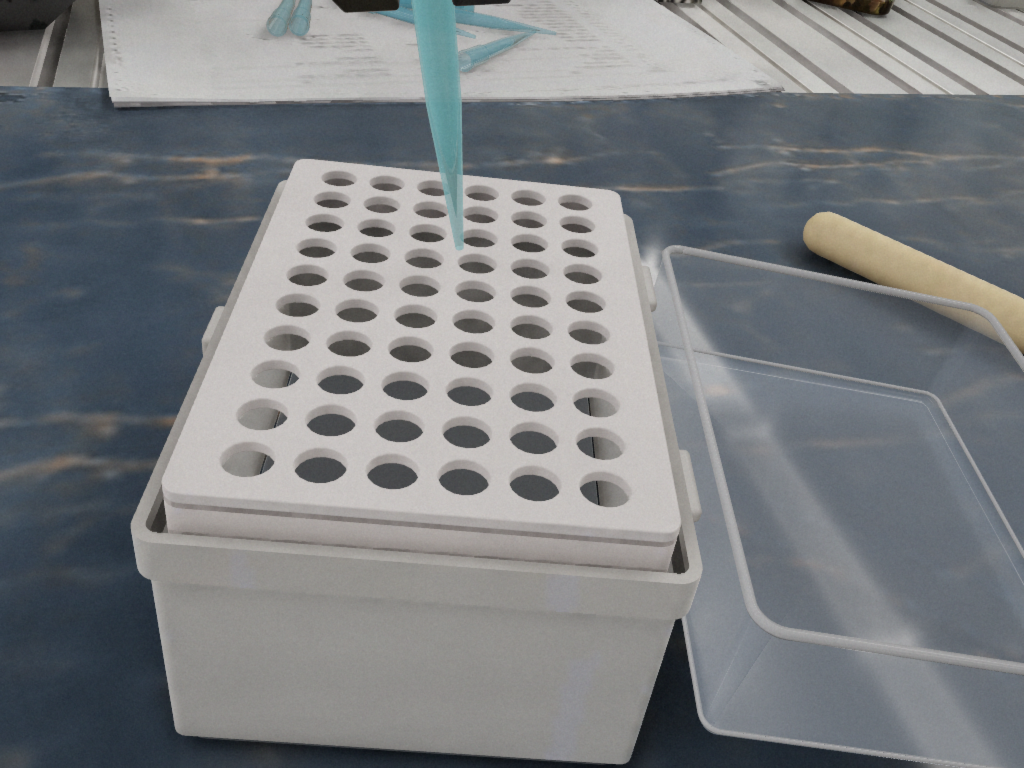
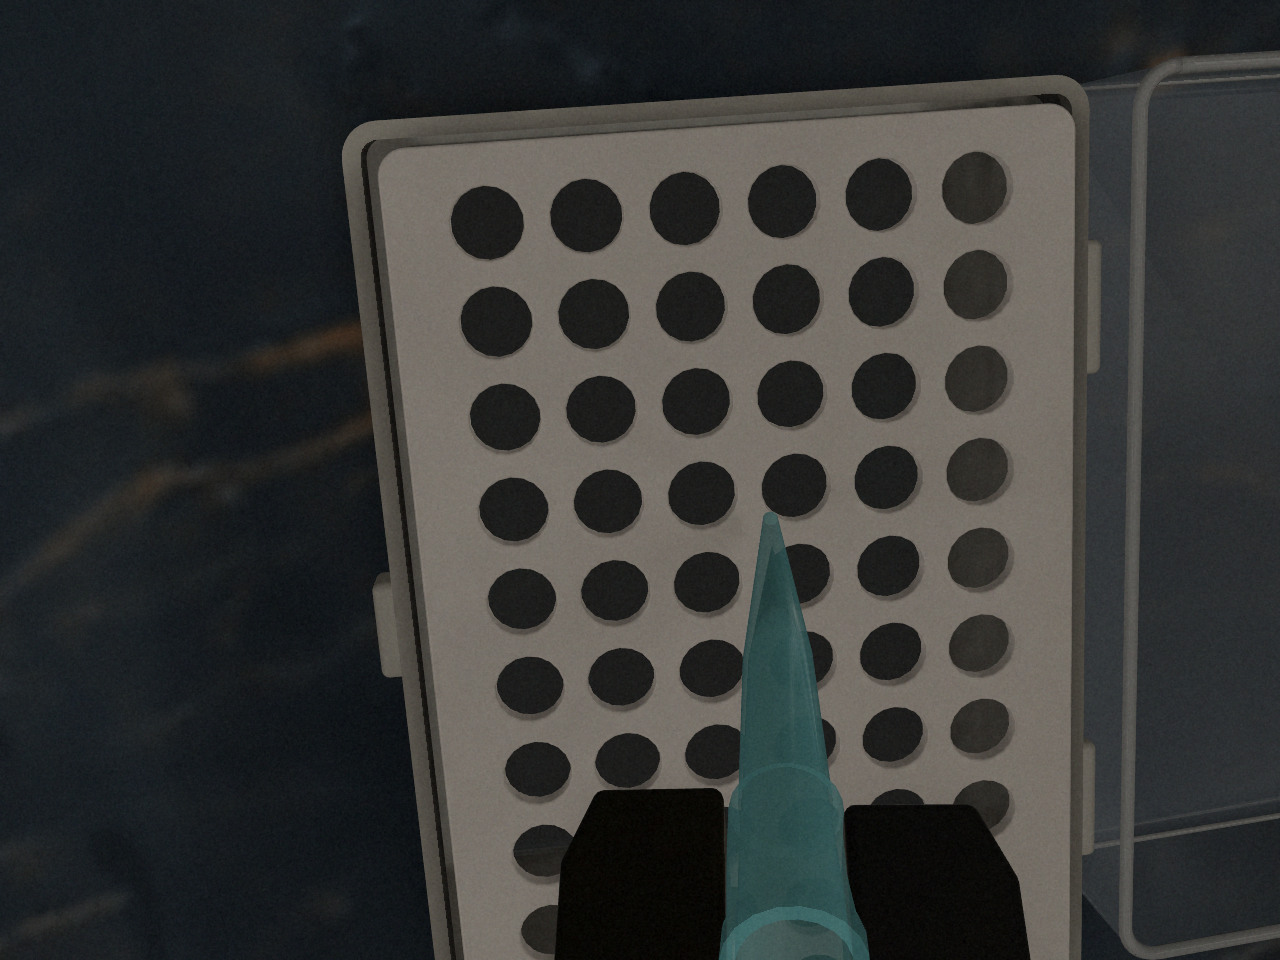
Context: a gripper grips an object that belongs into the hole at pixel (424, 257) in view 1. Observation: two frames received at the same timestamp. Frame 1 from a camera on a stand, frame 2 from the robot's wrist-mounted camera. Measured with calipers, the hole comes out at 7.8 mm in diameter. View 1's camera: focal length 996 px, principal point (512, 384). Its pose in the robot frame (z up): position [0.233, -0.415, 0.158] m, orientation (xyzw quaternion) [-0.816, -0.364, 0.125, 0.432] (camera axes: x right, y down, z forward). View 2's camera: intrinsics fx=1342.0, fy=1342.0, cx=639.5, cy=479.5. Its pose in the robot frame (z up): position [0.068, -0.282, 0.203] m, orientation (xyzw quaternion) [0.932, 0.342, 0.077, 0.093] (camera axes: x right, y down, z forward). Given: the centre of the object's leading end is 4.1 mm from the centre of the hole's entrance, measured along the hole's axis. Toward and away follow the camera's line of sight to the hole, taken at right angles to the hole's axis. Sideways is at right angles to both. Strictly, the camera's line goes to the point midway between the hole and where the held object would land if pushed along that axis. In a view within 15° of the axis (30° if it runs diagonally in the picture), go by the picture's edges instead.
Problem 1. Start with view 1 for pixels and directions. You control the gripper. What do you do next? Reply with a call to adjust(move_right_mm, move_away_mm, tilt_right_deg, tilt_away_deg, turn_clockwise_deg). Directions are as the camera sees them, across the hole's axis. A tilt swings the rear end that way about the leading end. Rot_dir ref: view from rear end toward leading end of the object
adjust(-6.8, 2.2, 9, 8, 0)
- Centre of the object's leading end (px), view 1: (459, 248)
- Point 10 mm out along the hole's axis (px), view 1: (427, 212)
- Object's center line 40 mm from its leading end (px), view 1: (438, 54)
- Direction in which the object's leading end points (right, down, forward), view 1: [0.05, 0.71, 0.70]
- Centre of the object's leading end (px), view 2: (770, 518)
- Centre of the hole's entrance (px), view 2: (702, 495)
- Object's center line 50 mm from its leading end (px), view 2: (784, 783)
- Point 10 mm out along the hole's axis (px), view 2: (714, 518)
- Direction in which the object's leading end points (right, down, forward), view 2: [0.07, -0.37, 0.93]
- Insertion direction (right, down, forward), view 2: [-0.08, -0.23, 0.97]
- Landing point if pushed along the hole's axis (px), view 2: (763, 508)
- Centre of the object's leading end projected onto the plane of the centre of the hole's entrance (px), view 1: (457, 266)
